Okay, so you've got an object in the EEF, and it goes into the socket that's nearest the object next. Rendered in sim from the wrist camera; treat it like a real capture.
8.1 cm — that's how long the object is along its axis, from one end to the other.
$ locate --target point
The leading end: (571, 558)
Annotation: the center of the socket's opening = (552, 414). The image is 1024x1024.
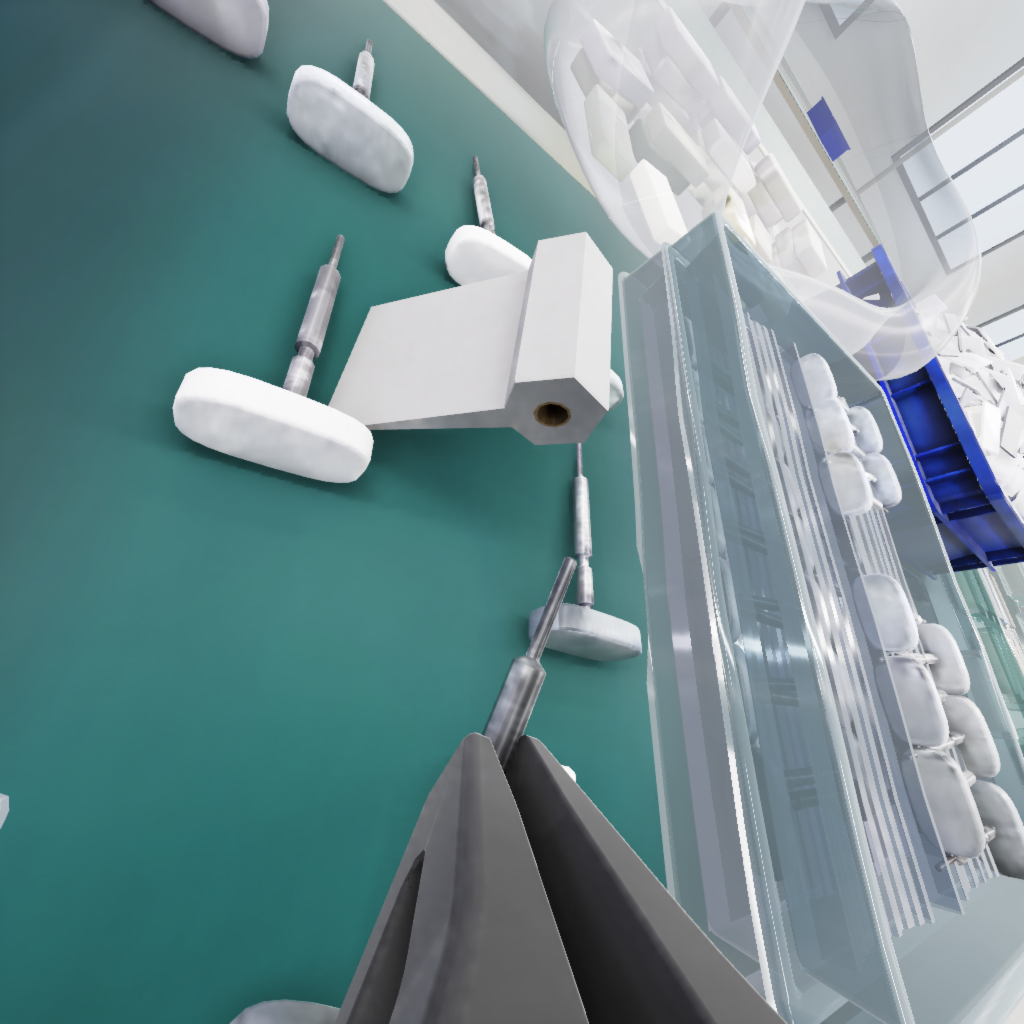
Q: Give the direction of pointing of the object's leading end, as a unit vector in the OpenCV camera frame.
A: [0.40, -0.87, 0.28]
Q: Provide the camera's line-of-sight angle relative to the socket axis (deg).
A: 49.0°
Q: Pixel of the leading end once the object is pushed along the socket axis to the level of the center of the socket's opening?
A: (581, 411)
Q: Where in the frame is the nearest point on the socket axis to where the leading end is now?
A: (536, 558)
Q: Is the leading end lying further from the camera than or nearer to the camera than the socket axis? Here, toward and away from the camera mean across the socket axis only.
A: nearer
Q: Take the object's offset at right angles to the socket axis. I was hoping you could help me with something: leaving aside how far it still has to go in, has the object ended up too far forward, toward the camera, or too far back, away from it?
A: forward
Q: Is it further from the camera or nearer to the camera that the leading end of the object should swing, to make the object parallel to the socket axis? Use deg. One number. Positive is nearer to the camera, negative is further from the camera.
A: -8.8
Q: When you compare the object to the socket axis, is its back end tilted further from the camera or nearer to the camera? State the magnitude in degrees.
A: further, 8.8°
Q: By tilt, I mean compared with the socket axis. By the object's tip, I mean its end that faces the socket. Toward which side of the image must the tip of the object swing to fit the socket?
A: Left
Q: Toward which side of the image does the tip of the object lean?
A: Right
